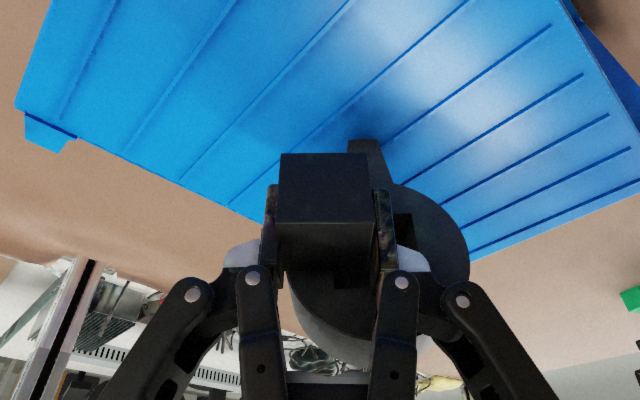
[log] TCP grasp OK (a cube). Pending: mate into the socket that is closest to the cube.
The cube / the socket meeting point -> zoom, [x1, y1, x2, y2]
[130, 70, 460, 400]
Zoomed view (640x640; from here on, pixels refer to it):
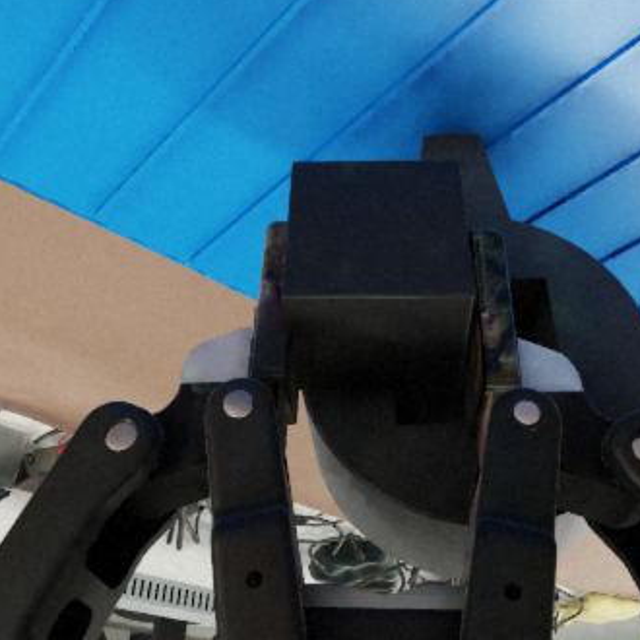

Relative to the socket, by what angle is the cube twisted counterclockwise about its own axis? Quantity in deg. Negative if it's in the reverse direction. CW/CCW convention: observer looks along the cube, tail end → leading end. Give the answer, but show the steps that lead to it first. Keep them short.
Across its leading end, its midline runs from (301, 323) to (453, 321)
Matched to the socket, that would run from (301, 323) to (453, 321)
So it's rolled about 0°
So: 0

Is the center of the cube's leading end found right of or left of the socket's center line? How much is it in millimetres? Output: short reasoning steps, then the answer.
Leading end at (377, 322), socket at (475, 346)
Gap along the axis ≈ 2.0 mm
Pushed straight in, it lands at (377, 327)
Its miss has a component of 98.9 px left
Scale that way ≈ 4.35 px/mm
Offset = 98.9 / 4.35 = 22.7 mm
So: 22.7 mm left

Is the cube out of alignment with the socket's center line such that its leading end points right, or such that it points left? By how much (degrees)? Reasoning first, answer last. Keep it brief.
Leading end at (377, 322)
30 mm back along its center line: (376, 239)
If it were straight, that would be at (372, 240)
The difference has a component of 4.0 px right
At about 4.98 px/mm, that's 4.0 / 4.98 = 0.8 mm
Its tail end leans asin(0.8 / 30) = 2° that way, so its leading end points left
So: 2 degrees left

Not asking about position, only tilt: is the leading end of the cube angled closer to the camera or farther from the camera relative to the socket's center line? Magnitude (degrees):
0 degrees

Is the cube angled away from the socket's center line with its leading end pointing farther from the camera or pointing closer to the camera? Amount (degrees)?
0 degrees

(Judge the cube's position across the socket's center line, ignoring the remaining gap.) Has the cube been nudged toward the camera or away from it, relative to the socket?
Away from it

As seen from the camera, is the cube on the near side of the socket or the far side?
far
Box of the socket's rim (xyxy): [390, 277, 573, 424]
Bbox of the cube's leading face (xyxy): [296, 262, 459, 391]
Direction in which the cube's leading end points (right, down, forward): [0.01, 0.63, 0.78]
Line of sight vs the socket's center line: 32 degrees
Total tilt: 2 degrees
